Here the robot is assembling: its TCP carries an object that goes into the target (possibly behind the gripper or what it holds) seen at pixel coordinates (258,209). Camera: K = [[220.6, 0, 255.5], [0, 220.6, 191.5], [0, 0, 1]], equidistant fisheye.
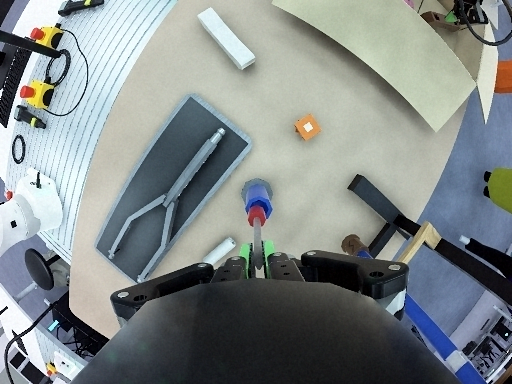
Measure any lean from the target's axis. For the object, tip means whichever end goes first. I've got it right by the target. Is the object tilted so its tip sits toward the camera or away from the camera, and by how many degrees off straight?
Tip toward the camera, 2°

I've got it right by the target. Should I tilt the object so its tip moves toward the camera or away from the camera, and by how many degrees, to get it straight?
Tip away from the camera, 2°

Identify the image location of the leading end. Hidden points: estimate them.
(256, 213)

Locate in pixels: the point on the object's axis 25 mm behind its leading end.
(256, 221)

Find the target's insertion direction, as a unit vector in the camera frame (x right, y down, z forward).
[-0.02, -0.22, 0.98]

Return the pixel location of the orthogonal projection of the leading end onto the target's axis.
(259, 211)
